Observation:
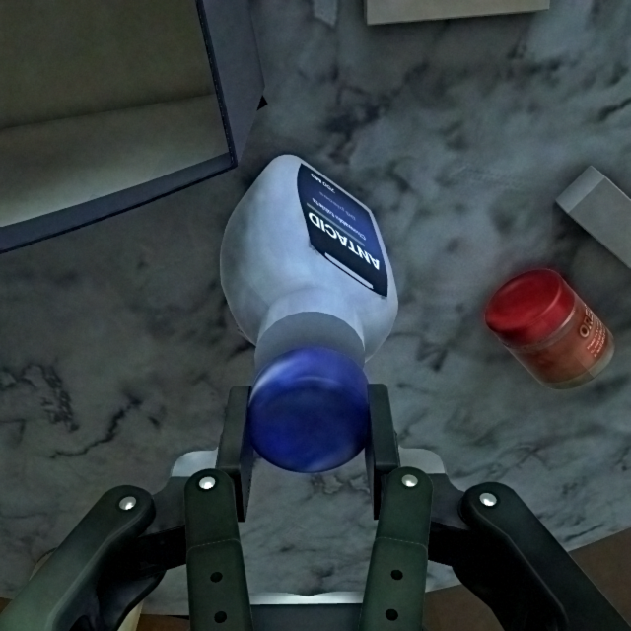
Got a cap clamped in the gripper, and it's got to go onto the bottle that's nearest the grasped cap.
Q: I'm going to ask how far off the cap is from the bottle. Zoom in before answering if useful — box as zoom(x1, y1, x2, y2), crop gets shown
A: zoom(190, 260, 400, 470)
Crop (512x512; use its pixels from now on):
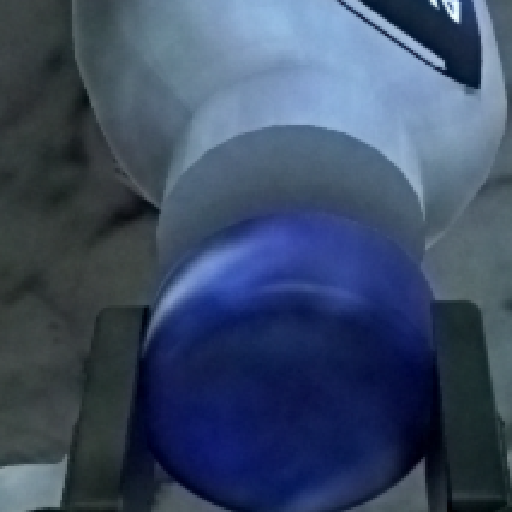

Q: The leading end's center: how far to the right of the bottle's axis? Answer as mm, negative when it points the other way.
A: 0

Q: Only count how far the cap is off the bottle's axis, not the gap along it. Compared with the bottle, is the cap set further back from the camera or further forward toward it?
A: Further back

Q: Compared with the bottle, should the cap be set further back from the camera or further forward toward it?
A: Further forward

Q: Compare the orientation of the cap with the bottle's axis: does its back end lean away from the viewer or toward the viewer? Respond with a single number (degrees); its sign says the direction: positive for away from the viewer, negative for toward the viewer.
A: 1

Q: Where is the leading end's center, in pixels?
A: (293, 331)

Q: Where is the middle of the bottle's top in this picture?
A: (293, 244)

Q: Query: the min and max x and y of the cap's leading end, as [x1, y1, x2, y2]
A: [149, 210, 438, 440]

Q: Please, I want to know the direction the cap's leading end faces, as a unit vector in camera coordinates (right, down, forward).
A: [-0.01, -0.52, 0.85]

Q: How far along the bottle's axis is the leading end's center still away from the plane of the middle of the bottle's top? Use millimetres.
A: 7 mm

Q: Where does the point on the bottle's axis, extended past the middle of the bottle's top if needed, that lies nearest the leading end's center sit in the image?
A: (293, 273)

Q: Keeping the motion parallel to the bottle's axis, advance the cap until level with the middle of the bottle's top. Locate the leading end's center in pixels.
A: (293, 300)

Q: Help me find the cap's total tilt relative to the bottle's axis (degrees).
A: 1
